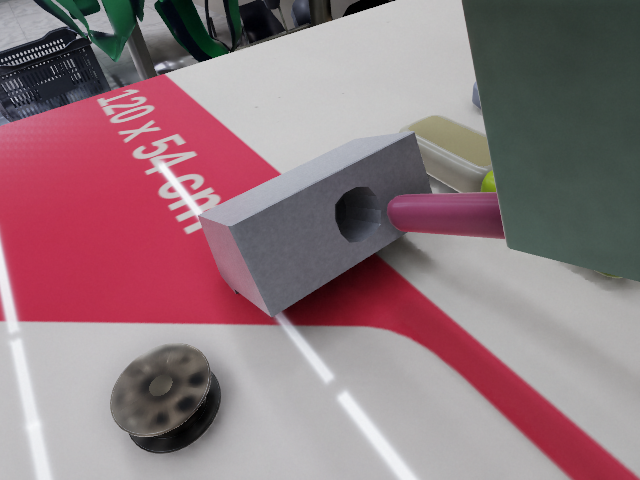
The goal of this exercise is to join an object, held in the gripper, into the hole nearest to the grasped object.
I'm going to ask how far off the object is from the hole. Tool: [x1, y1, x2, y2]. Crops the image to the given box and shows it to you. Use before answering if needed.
[270, 90, 510, 330]
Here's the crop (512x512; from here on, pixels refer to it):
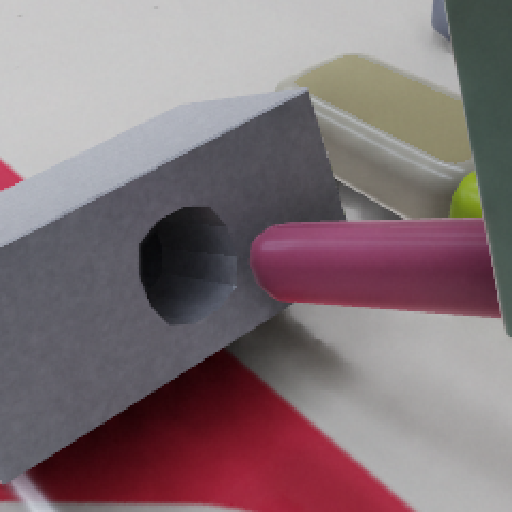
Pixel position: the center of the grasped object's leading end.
(262,261)
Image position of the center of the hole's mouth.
(189,265)
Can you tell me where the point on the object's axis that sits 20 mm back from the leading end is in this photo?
(376,263)
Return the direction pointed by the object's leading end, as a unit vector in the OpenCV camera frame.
[-0.54, -0.07, 0.84]
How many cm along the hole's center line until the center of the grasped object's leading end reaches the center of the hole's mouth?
0.29 cm
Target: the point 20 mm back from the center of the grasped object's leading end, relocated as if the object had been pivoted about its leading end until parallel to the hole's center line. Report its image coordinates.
(367,273)
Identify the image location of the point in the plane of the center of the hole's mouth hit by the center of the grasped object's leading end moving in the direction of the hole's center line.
(249,259)
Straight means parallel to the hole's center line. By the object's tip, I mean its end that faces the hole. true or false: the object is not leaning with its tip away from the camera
true
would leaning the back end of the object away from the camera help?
no
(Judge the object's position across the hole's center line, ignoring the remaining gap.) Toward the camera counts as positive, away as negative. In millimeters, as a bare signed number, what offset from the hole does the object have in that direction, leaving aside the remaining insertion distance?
-9.9
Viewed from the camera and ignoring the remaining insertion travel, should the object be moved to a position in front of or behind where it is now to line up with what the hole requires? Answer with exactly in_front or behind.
in_front
